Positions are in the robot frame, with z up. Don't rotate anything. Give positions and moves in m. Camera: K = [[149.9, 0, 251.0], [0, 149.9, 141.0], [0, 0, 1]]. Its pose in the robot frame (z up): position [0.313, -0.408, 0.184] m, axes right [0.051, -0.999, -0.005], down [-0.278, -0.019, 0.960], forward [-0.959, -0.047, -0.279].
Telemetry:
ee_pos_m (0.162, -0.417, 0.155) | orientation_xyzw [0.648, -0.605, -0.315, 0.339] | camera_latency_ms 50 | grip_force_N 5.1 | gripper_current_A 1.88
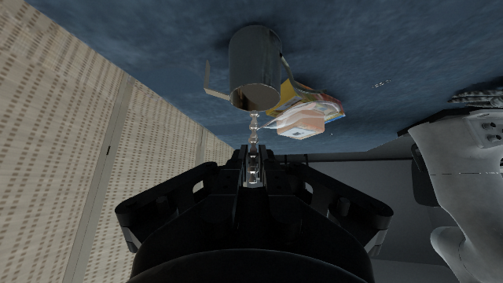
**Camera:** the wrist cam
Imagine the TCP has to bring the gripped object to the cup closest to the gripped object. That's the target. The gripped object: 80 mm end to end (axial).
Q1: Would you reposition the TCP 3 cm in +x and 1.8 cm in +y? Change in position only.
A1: (0.030, 0.018, 0.000)
